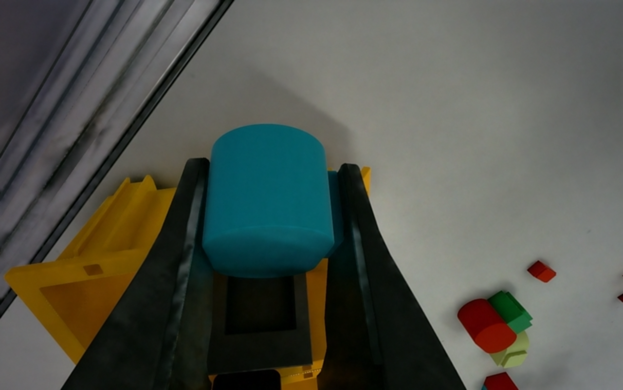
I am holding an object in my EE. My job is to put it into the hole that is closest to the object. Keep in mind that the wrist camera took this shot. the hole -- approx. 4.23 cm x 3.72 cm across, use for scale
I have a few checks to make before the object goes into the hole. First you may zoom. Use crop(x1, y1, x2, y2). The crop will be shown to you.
crop(160, 120, 430, 390)
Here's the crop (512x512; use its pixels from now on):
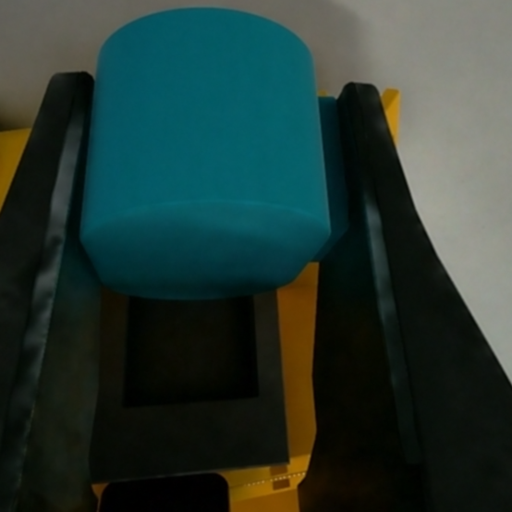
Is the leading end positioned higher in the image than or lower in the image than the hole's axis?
Higher
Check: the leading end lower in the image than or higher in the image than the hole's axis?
Higher
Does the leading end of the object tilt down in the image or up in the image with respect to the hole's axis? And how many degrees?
2.6 degrees up
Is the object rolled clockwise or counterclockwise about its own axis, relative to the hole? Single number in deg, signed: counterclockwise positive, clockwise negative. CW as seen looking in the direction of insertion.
-0.9
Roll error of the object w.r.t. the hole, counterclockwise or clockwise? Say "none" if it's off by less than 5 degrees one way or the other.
none
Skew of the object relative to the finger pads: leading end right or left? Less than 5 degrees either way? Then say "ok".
ok
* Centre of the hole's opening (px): (191, 340)
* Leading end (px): (199, 232)
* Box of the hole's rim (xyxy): [121, 281, 259, 407]
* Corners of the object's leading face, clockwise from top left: (168, 170), (230, 171), (232, 299), (164, 301)
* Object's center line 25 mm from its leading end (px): (203, 194)
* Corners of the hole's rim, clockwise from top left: (127, 285), (252, 281), (259, 397), (121, 407)
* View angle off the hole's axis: 10.1 degrees
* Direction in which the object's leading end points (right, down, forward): [-0.17, 0.44, 0.88]
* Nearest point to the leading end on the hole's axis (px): (202, 287)
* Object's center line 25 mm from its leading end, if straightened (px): (205, 189)
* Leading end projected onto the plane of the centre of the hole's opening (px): (189, 299)
